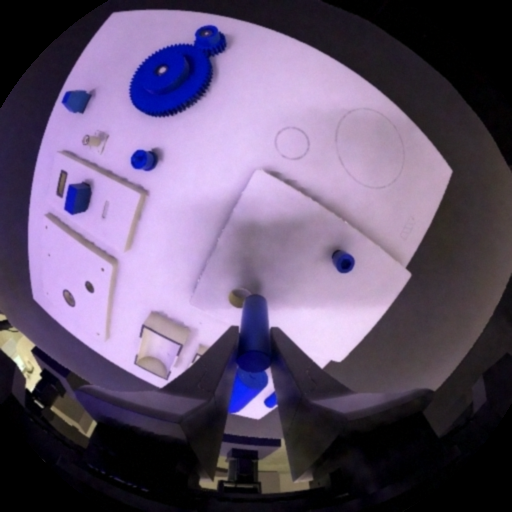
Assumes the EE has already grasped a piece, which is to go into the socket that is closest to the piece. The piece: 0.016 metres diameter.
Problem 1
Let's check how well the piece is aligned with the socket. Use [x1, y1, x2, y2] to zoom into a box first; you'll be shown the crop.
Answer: [200, 250, 320, 370]
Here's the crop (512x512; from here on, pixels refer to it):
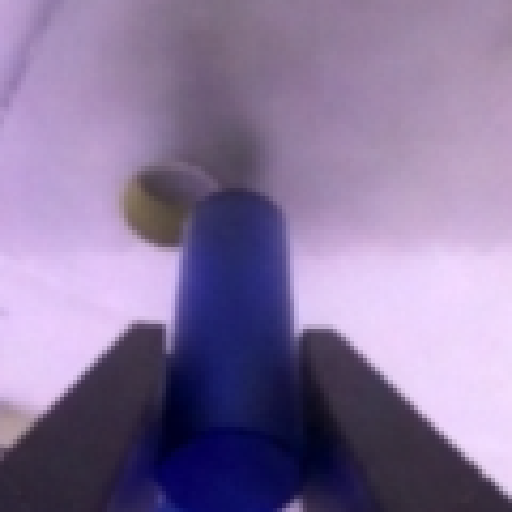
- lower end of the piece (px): (236, 232)
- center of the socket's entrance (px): (172, 206)
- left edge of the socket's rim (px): (121, 203)
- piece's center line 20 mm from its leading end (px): (234, 312)
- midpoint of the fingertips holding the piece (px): (220, 360)
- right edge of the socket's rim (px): (223, 210)
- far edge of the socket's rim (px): (170, 249)
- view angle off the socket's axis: 32 deg
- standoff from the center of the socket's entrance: 10.5 mm
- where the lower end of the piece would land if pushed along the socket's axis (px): (236, 197)
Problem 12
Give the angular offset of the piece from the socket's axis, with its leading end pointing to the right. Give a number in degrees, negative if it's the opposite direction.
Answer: 1
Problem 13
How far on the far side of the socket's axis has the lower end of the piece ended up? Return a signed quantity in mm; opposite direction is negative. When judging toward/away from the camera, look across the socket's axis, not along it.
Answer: -2.7
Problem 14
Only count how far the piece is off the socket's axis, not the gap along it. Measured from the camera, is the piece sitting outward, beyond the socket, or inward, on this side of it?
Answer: Inward
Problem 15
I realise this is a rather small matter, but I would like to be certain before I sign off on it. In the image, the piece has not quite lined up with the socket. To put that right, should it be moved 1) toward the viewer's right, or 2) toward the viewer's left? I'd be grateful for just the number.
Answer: 2
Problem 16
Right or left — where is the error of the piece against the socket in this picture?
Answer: Right
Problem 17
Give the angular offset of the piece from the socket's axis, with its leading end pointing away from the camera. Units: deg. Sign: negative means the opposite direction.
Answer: 0
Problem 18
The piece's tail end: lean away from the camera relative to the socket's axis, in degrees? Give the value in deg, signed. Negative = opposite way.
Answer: 0
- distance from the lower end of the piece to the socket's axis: 10.7 mm
